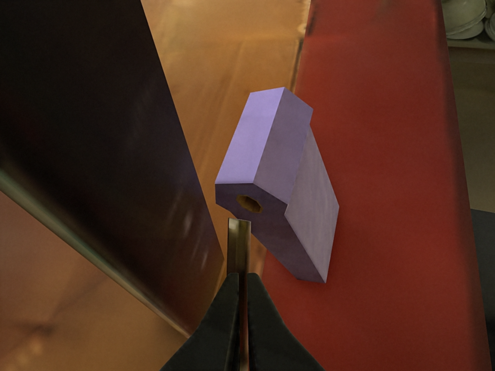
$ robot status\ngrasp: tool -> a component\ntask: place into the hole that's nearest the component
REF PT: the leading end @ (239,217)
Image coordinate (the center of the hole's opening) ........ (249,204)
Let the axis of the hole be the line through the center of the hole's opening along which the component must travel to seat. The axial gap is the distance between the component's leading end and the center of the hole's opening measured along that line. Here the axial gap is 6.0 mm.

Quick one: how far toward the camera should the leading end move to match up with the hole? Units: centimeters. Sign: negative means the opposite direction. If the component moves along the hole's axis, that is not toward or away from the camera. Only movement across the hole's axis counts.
0.0
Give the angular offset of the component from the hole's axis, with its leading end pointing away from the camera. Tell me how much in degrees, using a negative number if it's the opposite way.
-23
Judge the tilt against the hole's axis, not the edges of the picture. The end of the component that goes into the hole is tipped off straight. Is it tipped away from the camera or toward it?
toward
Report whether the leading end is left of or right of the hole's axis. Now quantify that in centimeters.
left, 0.2 cm
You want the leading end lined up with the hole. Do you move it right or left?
right
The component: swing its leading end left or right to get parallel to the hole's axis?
right
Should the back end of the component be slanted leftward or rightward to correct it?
It should be slanted leftward.
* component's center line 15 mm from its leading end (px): (238,264)
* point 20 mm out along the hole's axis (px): (231,259)
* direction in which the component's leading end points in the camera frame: [0.02, -0.99, 0.11]
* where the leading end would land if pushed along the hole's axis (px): (244,202)
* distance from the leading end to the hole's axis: 0.2 cm
